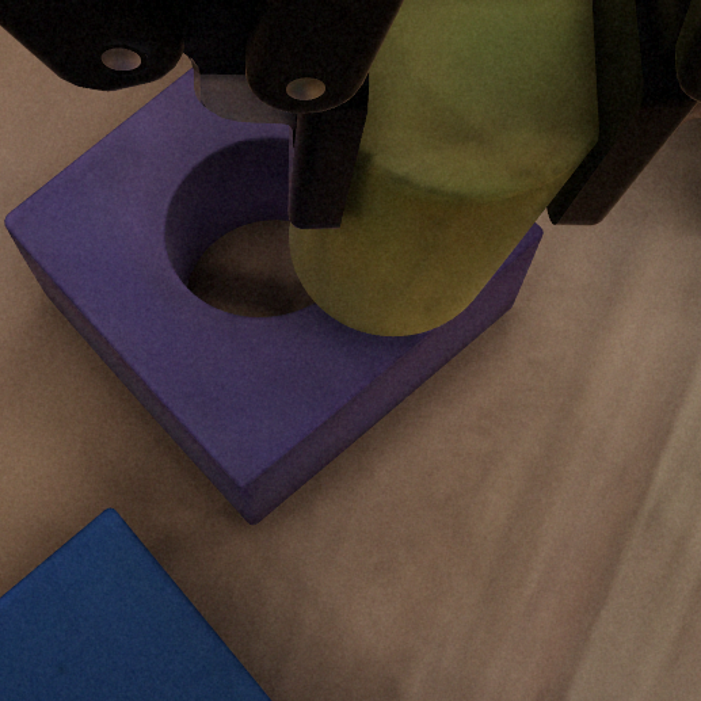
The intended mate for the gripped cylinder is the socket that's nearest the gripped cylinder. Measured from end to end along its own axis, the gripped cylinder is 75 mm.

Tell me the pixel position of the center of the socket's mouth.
(263, 224)

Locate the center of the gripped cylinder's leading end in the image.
(391, 237)

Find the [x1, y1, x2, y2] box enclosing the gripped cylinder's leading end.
[289, 141, 494, 337]

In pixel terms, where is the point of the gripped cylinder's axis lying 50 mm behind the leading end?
(437, 132)

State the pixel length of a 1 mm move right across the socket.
5.1

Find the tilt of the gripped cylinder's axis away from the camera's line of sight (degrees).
19 degrees

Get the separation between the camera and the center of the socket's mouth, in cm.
22.7 cm

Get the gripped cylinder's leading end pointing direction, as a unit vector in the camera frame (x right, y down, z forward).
[0.05, 0.17, 0.98]

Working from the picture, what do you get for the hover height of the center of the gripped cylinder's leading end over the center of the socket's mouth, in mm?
5.0 mm

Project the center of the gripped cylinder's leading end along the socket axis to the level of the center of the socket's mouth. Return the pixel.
(390, 249)

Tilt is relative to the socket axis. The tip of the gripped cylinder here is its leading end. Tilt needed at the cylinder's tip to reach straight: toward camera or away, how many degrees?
Toward, 8°

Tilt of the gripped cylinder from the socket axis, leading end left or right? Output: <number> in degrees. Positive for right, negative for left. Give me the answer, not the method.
-4

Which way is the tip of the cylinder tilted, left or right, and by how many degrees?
Left, 4 degrees

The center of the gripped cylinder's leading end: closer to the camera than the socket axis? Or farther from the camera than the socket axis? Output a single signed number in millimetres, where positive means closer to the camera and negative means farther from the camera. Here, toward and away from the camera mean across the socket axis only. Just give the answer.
+5.6

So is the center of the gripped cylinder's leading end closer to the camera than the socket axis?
yes

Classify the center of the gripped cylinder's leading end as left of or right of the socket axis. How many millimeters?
right, 24.3 mm

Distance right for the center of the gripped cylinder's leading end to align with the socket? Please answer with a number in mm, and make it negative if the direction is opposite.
-24.3
